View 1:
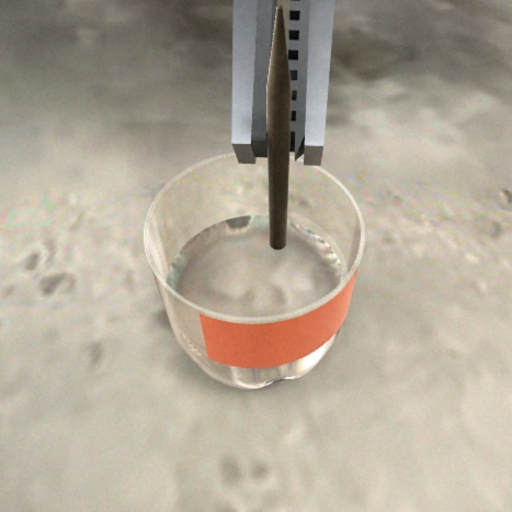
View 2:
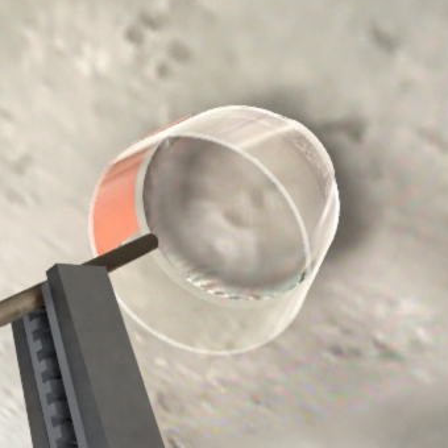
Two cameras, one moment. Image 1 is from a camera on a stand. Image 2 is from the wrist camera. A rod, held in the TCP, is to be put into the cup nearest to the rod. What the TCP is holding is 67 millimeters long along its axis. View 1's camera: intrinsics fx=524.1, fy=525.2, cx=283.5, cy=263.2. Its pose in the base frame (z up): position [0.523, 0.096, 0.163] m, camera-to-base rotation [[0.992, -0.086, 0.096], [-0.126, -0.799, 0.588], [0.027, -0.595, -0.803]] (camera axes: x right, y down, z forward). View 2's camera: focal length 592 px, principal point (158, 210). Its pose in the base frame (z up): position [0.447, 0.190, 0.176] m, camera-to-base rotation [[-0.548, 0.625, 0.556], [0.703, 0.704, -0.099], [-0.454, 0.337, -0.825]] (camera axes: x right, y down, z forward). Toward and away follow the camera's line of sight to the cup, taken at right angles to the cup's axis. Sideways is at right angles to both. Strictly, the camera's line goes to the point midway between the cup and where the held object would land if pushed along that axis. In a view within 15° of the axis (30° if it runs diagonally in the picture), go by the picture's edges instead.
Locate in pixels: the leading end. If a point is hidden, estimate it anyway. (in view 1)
(277, 243)
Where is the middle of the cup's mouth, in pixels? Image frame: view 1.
(255, 224)
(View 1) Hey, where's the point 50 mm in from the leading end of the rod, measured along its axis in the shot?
(278, 95)
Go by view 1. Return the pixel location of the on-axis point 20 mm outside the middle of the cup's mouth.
(253, 169)
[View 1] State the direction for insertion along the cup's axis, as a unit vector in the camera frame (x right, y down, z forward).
[-0.03, 0.60, 0.80]
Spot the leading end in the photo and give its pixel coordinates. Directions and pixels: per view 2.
(151, 241)
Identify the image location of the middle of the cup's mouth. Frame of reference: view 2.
(189, 250)
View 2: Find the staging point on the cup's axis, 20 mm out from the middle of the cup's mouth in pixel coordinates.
(151, 286)
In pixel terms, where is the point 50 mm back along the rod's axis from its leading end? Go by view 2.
(2, 313)
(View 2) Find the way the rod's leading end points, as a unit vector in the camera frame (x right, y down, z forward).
[0.53, -0.22, 0.82]
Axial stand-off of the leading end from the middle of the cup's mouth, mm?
1.5 mm
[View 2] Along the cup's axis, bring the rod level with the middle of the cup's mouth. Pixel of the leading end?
(154, 239)
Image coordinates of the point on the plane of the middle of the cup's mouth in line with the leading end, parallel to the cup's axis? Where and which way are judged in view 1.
(277, 246)
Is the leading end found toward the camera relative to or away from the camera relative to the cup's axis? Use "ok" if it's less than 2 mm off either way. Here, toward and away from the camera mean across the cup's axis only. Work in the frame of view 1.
Toward
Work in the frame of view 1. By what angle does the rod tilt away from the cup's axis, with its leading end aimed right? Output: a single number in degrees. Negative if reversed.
1
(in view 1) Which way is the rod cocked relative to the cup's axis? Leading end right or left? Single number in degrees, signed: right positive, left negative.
1
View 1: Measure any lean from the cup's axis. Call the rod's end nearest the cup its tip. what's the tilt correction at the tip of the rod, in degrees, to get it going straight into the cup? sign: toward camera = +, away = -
+8°
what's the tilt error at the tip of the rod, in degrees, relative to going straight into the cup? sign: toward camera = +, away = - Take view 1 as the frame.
-8°
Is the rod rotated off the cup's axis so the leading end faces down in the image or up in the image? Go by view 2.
Down
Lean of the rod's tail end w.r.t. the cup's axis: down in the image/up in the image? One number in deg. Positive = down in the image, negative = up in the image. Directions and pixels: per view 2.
-8
